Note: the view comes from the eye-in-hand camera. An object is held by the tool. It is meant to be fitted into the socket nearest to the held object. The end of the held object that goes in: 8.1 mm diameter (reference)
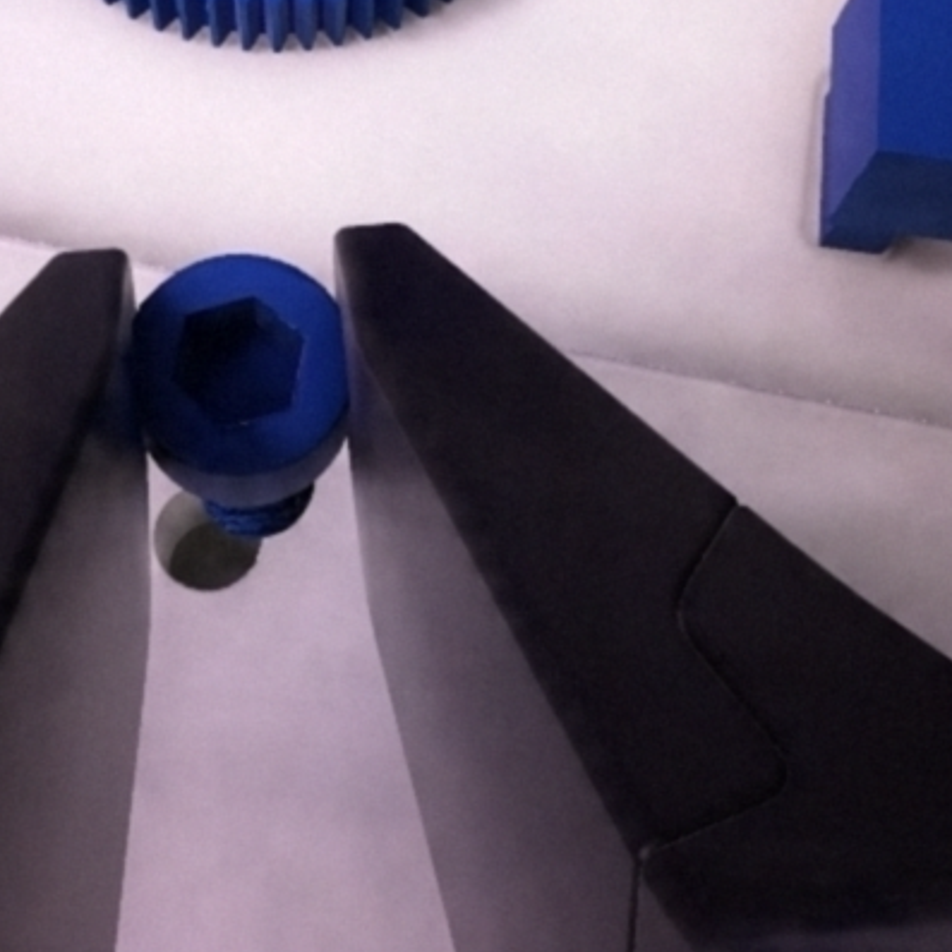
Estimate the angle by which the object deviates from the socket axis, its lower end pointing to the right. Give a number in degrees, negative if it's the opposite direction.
0
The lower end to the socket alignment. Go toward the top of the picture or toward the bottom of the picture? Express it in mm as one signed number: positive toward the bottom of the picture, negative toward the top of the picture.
-1.9
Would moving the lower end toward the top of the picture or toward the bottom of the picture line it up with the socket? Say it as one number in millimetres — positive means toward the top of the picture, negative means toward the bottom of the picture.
1.9
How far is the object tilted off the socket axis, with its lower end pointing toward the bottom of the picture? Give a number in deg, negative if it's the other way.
-1
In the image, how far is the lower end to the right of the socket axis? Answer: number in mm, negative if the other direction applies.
5.0
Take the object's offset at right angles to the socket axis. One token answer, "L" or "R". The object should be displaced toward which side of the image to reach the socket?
L
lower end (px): (256,480)
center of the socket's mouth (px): (208,536)
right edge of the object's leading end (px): (315,479)
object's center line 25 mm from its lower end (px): (241,377)
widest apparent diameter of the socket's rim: 107 px
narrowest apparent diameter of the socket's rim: 103 px
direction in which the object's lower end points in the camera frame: [0.04, 0.39, 0.92]
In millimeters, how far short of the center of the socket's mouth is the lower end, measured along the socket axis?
Can't tell exactly from nearly end-on: about 14 to 29 mm. A side view would help.
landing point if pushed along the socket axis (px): (267,558)
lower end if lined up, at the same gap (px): (184,453)
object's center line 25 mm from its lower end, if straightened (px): (240,369)
